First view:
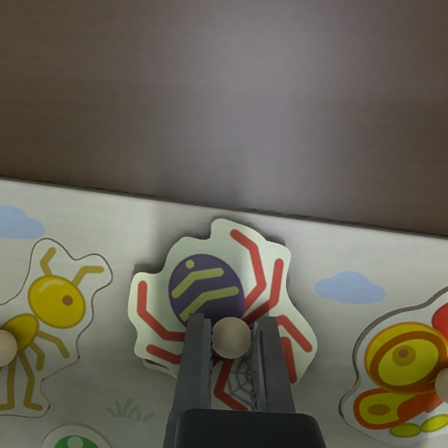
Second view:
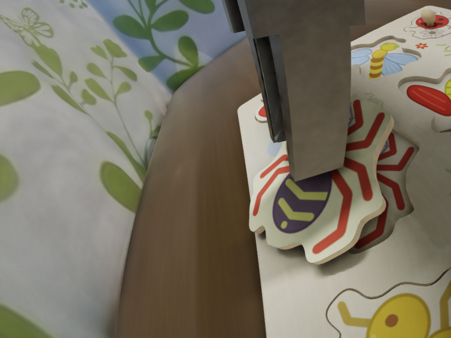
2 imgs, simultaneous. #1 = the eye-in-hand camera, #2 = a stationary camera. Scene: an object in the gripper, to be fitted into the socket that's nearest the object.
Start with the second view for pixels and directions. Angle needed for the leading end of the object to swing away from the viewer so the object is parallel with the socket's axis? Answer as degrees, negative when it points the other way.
-3
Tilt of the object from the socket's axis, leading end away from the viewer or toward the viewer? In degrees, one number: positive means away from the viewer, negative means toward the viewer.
3
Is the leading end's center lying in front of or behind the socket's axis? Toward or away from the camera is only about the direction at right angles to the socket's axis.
in front
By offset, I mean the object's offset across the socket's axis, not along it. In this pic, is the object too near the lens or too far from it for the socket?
Too near
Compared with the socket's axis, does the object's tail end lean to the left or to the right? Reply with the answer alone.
left
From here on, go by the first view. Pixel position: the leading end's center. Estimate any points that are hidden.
(224, 320)
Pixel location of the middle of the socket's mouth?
(226, 337)
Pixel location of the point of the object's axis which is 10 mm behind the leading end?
(225, 324)
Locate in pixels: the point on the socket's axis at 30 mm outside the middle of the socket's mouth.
(228, 379)
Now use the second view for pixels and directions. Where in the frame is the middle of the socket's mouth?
(348, 173)
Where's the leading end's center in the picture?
(316, 172)
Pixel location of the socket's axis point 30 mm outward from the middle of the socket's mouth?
(325, 115)
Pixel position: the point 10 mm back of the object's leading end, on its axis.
(299, 158)
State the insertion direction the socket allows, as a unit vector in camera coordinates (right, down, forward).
[0.58, 0.61, 0.53]
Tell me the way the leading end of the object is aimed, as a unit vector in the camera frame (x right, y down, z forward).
[0.78, 0.45, 0.44]
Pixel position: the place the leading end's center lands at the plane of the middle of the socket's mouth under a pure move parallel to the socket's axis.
(325, 191)
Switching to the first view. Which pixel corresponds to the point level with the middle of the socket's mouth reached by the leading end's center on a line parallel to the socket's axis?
(223, 306)
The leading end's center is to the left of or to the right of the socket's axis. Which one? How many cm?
0.0 cm
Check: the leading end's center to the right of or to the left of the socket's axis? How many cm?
0.0 cm
